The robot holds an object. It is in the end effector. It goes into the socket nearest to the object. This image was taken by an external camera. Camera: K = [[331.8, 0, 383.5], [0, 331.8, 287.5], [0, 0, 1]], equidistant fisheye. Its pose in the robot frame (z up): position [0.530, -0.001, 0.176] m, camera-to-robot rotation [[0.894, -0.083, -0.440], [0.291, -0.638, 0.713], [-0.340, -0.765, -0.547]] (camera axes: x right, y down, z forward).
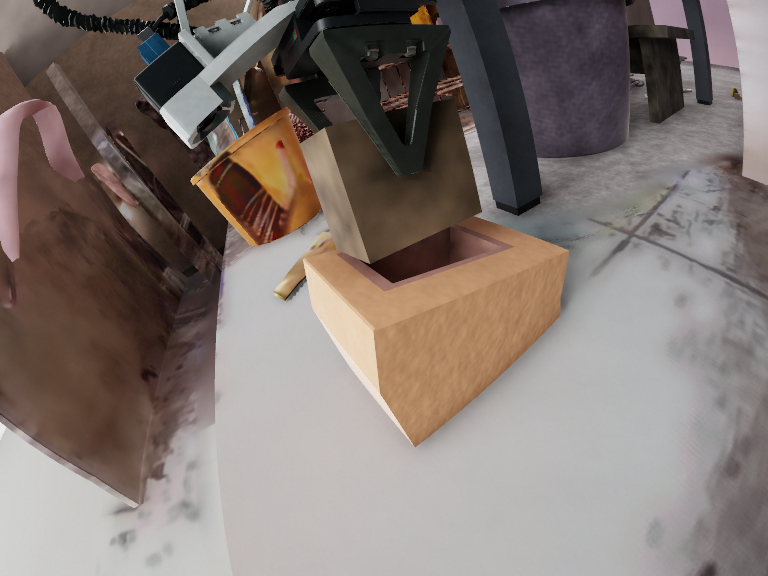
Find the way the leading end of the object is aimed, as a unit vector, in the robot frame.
[0.00, -0.18, -0.98]
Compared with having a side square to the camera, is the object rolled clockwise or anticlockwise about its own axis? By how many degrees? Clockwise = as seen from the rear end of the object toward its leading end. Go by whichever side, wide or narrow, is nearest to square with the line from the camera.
29° anticlockwise
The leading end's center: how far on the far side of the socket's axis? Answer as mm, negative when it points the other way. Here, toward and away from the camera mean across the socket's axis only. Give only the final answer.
6
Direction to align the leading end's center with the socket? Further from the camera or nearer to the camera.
nearer
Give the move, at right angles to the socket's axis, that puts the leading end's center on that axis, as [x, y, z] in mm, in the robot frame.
[12.2, -3.4, -2.1]
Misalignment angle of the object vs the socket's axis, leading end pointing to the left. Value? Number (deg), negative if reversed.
-13
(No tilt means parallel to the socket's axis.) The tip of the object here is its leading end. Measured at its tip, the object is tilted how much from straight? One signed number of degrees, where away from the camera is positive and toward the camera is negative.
-2°
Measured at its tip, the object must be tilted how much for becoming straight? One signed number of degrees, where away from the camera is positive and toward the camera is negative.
+2°
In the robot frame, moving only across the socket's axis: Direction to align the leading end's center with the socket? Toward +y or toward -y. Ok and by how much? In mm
3 mm -y
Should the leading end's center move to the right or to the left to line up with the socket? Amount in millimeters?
11 mm right
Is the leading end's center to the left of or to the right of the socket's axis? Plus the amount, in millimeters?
11 mm left
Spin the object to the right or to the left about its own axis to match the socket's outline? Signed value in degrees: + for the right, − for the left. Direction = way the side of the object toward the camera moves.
1
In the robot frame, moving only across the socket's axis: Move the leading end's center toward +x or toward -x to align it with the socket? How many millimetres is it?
12 mm +x
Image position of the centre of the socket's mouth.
(427, 249)
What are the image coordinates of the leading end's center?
(408, 230)
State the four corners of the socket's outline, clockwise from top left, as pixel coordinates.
(349, 253), (450, 226), (502, 247), (392, 283)
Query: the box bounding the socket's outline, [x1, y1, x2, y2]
[349, 226, 502, 283]
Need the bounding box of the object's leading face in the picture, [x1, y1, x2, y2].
[336, 207, 482, 264]
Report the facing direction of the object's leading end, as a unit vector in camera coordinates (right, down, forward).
[0.28, 0.87, 0.41]
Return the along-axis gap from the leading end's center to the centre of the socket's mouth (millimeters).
11
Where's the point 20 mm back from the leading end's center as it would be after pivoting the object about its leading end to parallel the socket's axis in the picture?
(406, 198)
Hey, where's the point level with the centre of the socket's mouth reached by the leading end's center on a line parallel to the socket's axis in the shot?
(409, 246)
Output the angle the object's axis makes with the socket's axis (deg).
13
